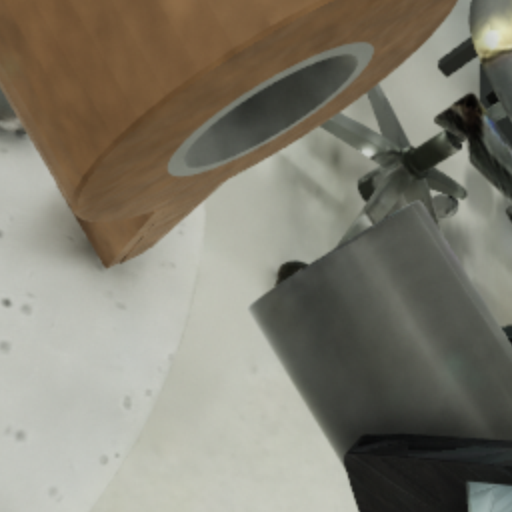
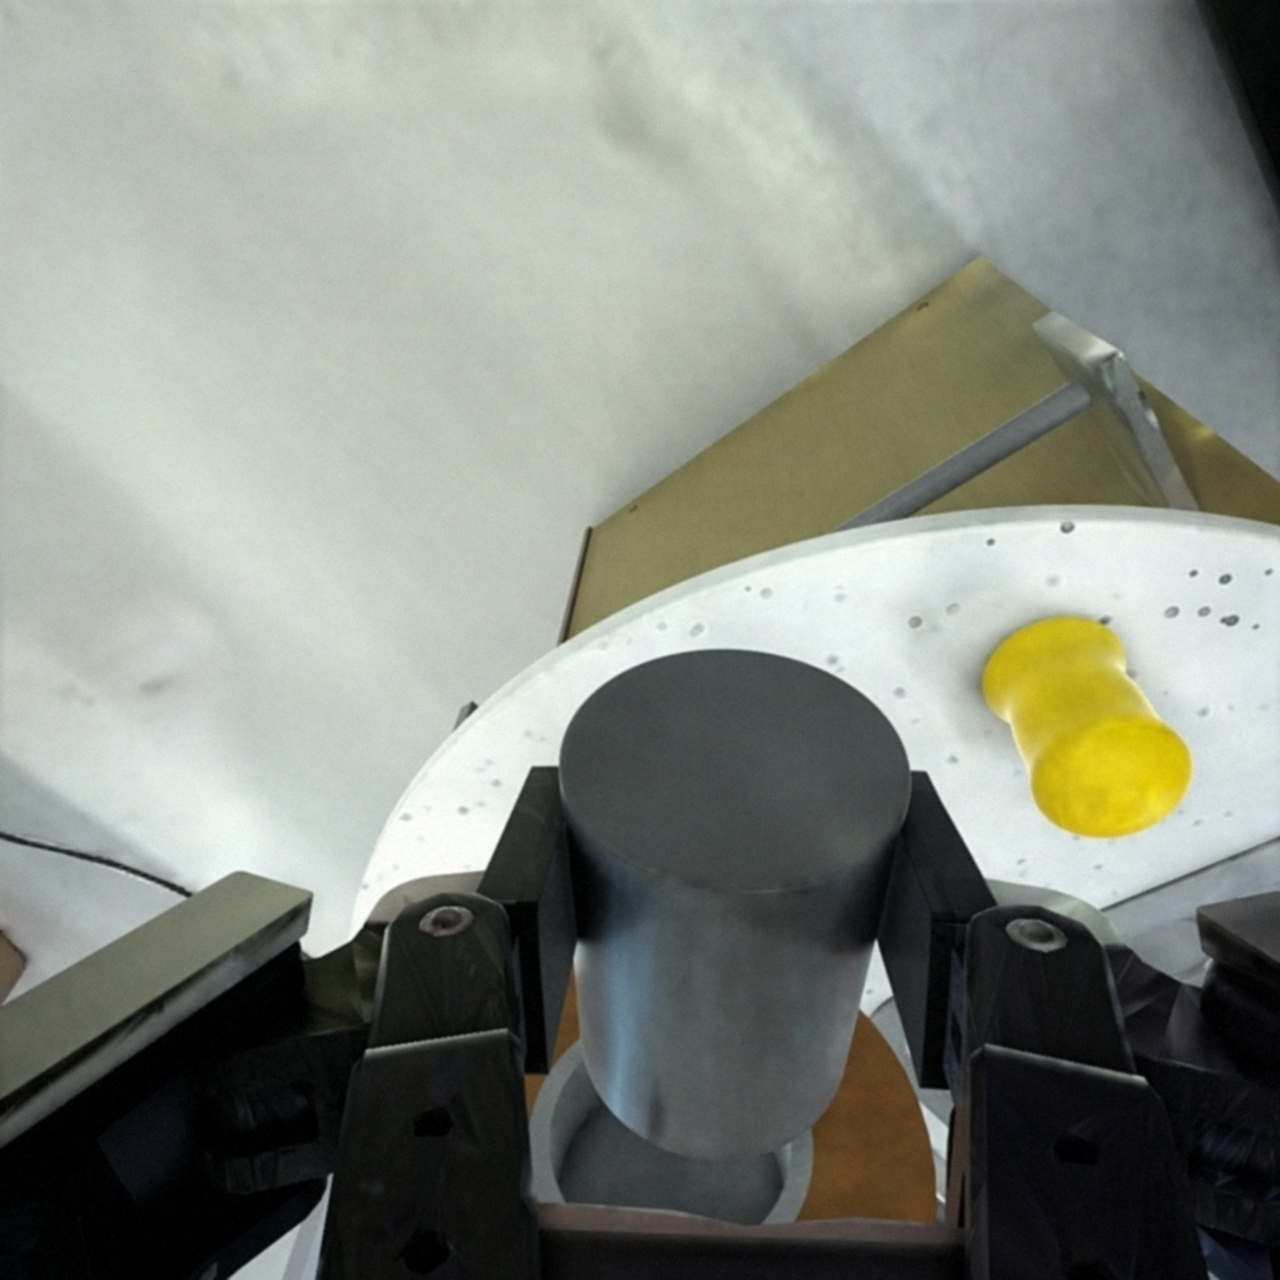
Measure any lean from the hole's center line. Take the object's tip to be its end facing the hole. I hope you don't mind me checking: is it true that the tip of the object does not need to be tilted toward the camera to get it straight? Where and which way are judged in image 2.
No

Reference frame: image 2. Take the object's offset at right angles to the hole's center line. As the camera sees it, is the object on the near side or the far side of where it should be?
the near side

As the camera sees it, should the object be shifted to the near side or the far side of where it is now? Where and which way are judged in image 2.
the far side

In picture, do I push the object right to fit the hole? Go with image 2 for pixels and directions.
No
